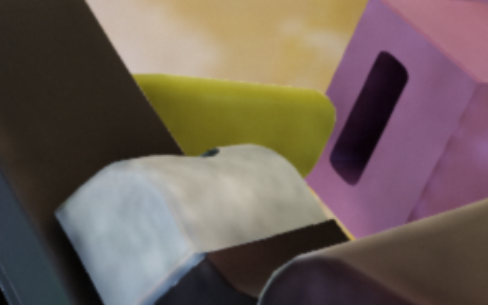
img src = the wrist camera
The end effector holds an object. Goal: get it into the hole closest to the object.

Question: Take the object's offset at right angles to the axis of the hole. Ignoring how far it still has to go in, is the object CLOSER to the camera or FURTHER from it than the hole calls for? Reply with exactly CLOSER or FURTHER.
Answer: CLOSER
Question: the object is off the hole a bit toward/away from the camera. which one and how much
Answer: toward, 2.6 mm
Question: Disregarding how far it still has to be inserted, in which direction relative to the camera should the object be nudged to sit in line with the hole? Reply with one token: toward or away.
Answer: away
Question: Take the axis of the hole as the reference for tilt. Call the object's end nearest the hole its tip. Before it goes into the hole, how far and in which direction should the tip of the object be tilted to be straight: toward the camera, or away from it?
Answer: 5° toward the camera
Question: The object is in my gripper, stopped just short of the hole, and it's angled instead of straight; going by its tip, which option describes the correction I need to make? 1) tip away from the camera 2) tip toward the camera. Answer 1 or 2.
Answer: 2
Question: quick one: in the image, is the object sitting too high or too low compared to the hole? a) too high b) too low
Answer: b
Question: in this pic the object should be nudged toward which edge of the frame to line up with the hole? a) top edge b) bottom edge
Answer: a
